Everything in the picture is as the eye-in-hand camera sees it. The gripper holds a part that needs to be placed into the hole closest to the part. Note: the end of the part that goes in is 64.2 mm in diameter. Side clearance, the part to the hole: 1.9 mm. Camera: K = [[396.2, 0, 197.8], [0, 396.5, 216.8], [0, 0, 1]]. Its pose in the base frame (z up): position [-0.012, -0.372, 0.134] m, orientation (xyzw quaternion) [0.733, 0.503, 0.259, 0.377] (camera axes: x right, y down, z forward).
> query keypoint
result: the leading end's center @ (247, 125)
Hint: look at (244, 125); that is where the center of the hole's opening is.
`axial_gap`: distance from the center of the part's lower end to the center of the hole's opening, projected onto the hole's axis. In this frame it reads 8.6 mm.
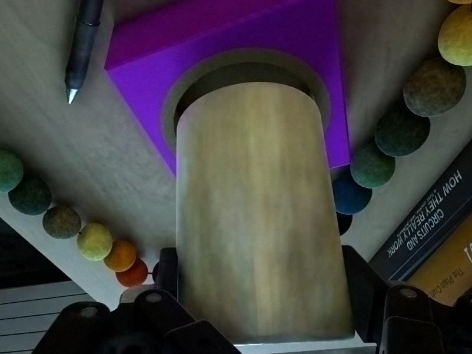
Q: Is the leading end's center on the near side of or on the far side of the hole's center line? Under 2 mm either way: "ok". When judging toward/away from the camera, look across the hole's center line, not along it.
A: Near side

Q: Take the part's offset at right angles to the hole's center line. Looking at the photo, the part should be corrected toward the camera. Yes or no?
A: No

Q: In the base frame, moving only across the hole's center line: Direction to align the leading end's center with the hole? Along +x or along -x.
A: +x

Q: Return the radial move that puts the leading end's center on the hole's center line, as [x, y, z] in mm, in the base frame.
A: [7.1, -2.7, 0.0]

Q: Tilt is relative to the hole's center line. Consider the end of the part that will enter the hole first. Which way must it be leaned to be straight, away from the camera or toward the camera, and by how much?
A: Away from the camera, 16°

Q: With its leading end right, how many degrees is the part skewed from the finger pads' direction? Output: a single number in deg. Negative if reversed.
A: 0

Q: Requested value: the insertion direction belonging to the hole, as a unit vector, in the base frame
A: [0.00, 0.00, -1.00]

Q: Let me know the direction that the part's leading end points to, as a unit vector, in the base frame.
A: [-0.27, 0.07, -0.96]

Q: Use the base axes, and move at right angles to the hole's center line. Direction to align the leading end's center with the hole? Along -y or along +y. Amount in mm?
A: -y, 2.7 mm
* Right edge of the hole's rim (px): (317, 116)
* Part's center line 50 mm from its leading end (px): (256, 231)
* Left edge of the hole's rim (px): (174, 135)
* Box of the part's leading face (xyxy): [178, 79, 318, 158]
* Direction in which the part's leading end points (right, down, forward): [-0.03, -0.94, 0.34]
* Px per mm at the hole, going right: 2.1
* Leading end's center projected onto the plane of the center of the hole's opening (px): (245, 113)
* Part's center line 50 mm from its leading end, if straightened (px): (256, 216)
